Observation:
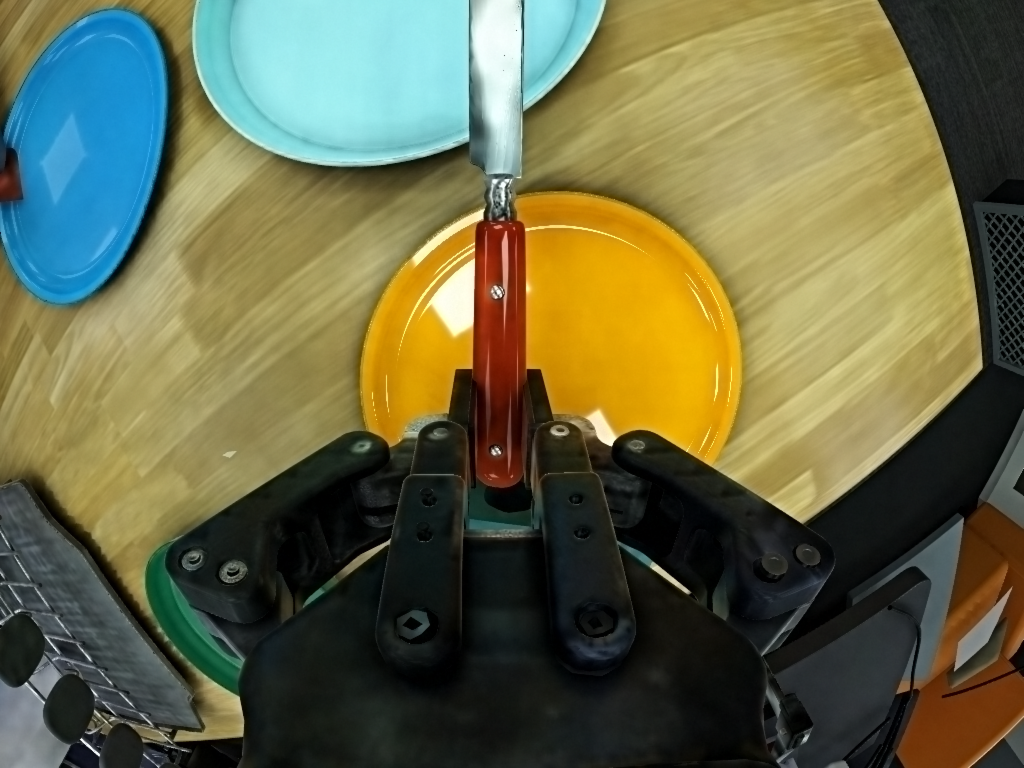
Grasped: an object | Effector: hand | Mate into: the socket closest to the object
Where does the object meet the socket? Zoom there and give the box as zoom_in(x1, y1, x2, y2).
zoom_in(380, 360, 640, 620)
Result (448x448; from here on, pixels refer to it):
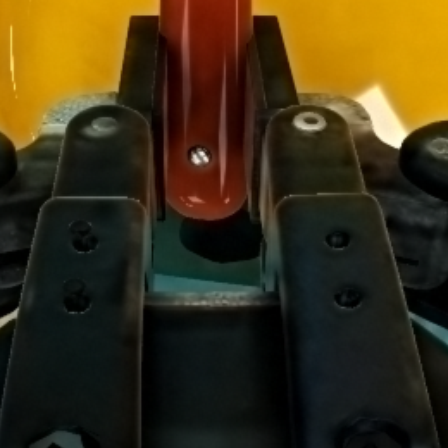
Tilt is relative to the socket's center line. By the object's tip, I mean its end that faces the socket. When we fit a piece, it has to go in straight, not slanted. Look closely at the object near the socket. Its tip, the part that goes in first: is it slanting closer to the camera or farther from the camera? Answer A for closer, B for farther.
A
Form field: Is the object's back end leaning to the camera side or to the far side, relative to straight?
The back end leans 16° to the far side.
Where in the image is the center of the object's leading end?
(205, 214)
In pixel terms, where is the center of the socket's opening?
(225, 233)
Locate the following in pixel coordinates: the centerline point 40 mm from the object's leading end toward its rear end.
(205, 25)
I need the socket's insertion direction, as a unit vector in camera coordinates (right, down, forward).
[-0.01, 0.81, 0.59]
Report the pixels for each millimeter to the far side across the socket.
3.7
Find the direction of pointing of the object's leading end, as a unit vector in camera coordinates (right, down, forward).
[-0.01, 0.94, 0.35]
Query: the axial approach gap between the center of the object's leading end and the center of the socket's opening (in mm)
6 mm
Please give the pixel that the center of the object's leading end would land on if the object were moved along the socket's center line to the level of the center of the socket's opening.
(206, 233)
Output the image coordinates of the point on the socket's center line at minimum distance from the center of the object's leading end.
(225, 214)
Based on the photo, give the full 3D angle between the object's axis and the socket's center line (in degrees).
16 degrees
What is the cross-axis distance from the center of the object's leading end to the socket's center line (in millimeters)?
4 mm
